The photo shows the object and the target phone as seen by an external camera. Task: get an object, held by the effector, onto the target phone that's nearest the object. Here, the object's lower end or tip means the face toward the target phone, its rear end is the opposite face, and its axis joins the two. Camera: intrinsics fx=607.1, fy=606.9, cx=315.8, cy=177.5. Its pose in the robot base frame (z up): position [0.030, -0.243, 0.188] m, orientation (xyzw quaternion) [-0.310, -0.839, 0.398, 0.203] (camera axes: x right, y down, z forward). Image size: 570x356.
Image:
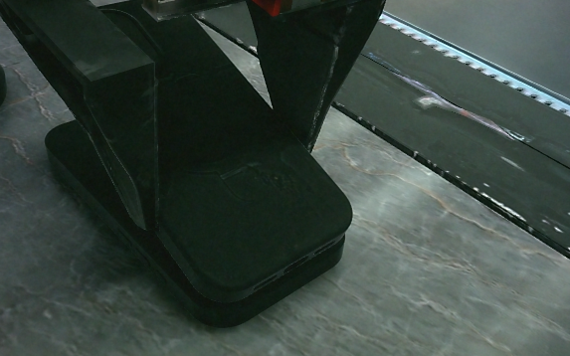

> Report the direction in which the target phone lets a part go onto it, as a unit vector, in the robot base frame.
[0.00, 0.00, -1.00]

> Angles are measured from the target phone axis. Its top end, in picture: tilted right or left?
right

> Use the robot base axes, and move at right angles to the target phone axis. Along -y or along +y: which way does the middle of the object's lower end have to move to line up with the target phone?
-y

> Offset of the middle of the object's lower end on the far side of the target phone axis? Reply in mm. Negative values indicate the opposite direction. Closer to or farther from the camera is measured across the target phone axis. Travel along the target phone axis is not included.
-2.7

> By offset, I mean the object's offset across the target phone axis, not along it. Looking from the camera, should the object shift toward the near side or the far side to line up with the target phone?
Far side

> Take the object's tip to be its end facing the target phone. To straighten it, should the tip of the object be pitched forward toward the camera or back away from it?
The tip should be pitched forward toward the camera.

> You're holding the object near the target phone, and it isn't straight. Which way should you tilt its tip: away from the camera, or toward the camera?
toward

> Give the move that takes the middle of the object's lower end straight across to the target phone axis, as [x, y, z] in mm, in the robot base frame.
[-0.1, -3.1, 0.0]

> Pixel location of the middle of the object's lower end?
(187, 136)

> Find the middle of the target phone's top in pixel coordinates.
(185, 177)

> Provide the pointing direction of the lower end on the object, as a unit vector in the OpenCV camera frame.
[-0.32, 0.59, 0.74]

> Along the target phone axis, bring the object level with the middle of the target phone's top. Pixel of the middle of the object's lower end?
(189, 181)
